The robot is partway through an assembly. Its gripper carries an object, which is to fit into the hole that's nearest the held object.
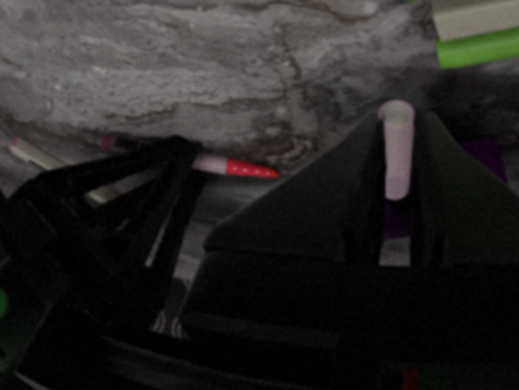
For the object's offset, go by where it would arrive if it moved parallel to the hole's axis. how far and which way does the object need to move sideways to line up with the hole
2.4 mm right
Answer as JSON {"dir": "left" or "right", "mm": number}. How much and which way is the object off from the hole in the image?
{"dir": "left", "mm": 2.4}
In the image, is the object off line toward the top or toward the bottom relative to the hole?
Toward the top
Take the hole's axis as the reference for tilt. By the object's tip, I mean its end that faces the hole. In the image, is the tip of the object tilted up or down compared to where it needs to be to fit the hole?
down
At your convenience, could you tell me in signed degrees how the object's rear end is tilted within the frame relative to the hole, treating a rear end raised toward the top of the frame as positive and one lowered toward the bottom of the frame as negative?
+17.8°
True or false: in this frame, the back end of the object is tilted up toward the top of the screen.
True
